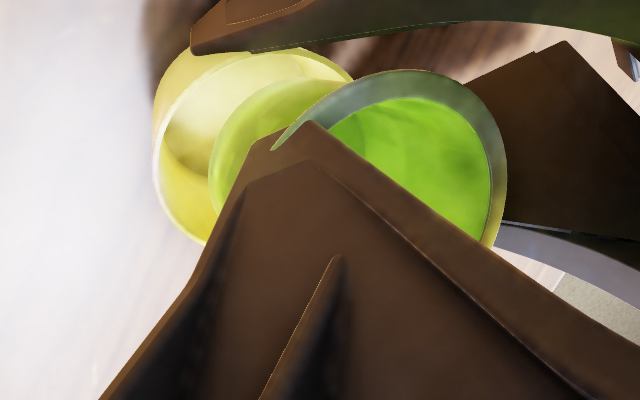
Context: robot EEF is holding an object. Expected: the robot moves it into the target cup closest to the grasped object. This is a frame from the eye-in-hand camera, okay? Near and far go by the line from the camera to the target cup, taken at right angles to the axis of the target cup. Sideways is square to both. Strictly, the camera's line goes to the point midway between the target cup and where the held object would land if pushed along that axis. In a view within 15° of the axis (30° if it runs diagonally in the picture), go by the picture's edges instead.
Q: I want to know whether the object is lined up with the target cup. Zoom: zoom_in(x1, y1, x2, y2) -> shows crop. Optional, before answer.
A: zoom_in(90, 0, 470, 380)
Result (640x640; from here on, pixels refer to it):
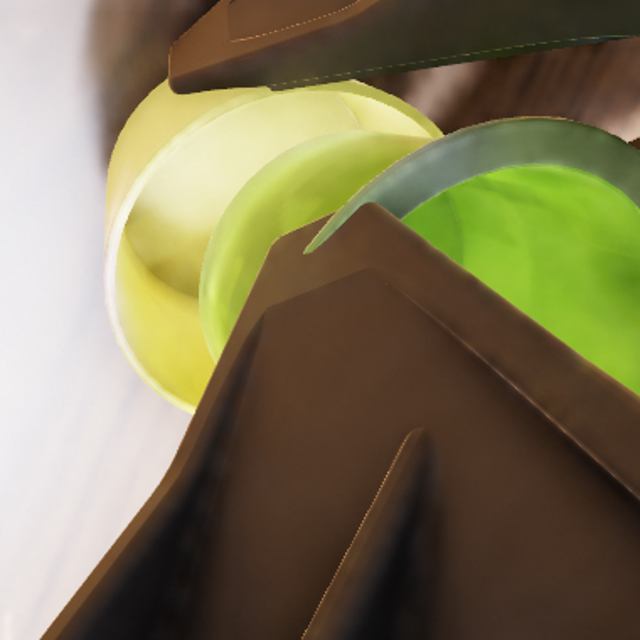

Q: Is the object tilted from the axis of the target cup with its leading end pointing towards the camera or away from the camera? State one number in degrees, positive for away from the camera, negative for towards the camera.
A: 2

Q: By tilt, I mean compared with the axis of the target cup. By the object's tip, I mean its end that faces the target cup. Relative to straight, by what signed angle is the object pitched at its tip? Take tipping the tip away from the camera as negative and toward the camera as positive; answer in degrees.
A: -2°

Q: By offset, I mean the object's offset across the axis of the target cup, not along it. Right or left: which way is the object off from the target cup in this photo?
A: It's off to the right.

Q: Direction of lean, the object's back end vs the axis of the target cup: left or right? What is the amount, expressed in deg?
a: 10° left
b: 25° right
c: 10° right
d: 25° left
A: c
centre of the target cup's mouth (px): [301, 269]
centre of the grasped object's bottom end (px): [340, 279]
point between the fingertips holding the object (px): [483, 359]
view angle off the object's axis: 35°
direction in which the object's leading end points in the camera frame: [-0.50, -0.37, 0.78]
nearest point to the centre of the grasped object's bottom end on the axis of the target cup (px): [318, 294]
